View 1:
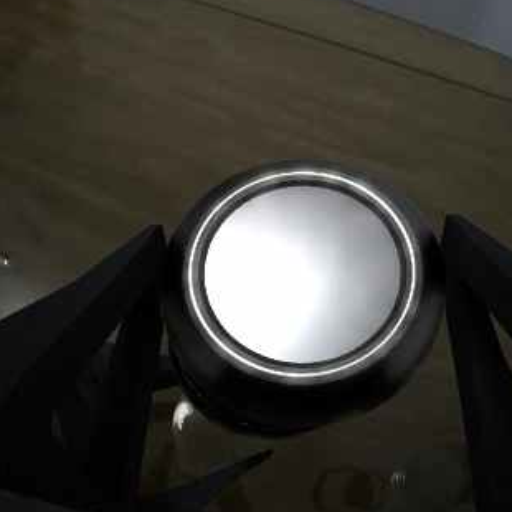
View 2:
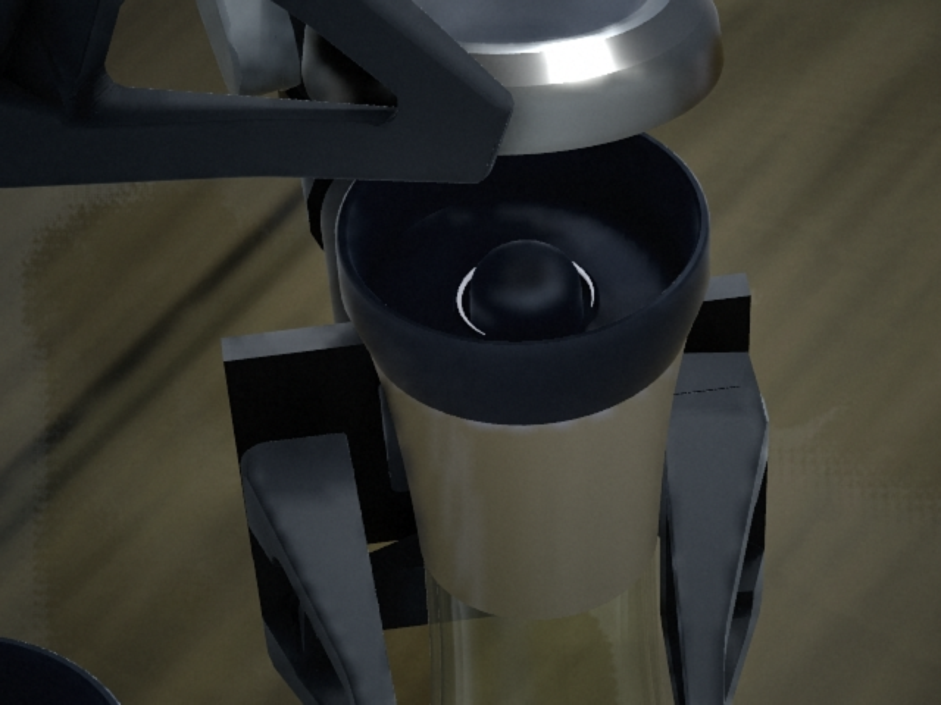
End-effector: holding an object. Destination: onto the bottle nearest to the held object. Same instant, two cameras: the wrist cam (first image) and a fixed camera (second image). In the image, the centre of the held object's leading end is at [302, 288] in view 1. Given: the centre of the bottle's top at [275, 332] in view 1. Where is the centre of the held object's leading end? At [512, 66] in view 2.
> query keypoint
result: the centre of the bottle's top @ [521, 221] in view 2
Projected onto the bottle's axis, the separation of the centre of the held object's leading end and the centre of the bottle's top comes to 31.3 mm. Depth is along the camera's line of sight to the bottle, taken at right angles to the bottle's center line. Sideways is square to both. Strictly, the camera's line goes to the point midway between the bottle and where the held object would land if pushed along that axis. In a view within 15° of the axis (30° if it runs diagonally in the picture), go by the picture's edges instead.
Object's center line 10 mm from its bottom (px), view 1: [302, 271]
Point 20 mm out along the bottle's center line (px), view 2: [516, 122]
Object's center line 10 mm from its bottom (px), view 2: [510, 5]
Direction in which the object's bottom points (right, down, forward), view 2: [0.04, 0.88, 0.48]
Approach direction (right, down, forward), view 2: [0.05, 0.74, 0.67]
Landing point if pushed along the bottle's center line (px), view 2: [521, 223]
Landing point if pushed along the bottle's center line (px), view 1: [277, 332]
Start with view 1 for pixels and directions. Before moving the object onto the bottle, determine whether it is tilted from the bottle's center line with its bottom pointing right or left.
Right
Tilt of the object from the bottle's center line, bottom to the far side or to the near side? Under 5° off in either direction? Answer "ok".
Far side
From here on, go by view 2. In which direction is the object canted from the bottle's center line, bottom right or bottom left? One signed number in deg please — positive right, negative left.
-1
